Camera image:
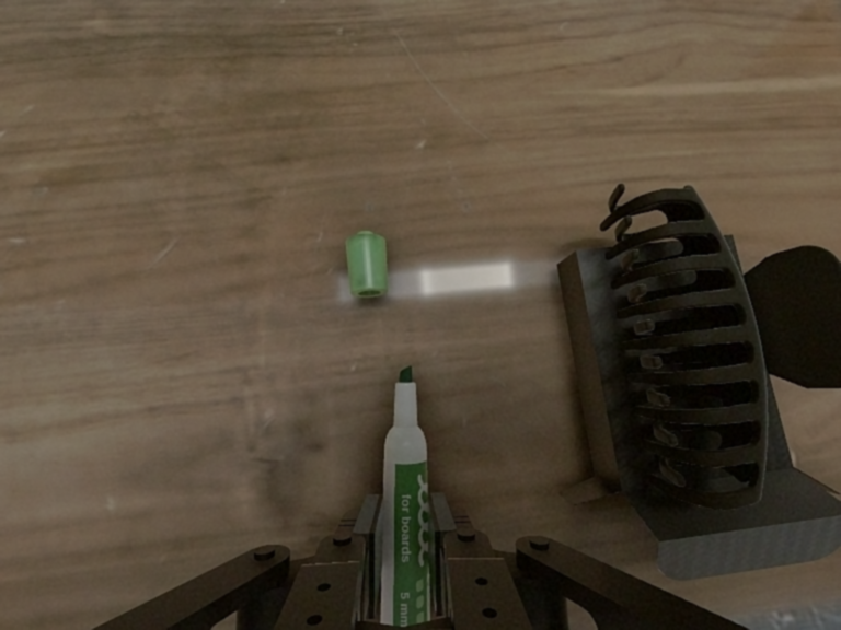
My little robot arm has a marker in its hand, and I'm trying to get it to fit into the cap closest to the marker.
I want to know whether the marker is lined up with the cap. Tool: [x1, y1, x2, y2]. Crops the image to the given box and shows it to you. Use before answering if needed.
[280, 240, 510, 470]
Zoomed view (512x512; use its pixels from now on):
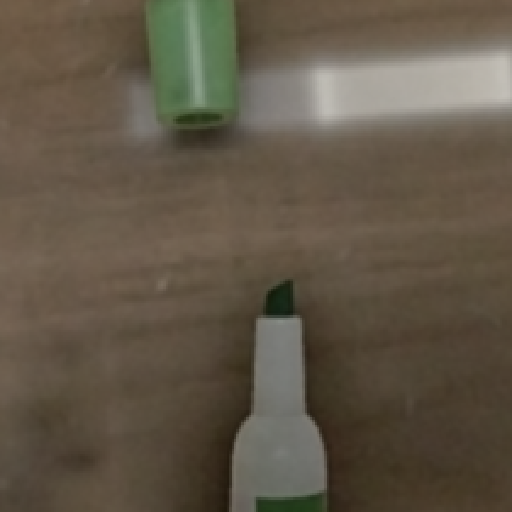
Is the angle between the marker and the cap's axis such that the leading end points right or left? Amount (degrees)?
5.1° right
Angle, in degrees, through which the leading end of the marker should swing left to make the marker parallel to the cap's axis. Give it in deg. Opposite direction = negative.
5.1
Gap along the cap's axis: 31.7 mm
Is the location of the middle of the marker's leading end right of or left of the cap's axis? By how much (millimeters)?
13.0 mm right
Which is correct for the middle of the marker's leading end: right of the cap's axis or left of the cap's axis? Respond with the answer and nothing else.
Right
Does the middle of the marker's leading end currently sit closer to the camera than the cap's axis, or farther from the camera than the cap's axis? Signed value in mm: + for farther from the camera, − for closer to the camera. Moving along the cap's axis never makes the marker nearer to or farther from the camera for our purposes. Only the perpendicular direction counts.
-5.4
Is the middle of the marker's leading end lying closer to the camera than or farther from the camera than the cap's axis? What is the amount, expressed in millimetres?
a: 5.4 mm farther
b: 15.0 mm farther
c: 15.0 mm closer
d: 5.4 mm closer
d
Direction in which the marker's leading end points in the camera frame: [-0.01, -0.99, 0.16]
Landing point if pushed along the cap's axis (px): (268, 107)
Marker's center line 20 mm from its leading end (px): (283, 395)
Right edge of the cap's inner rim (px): (224, 117)
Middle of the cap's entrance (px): (198, 118)
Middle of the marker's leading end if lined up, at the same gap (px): (211, 287)
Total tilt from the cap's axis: 5.1°
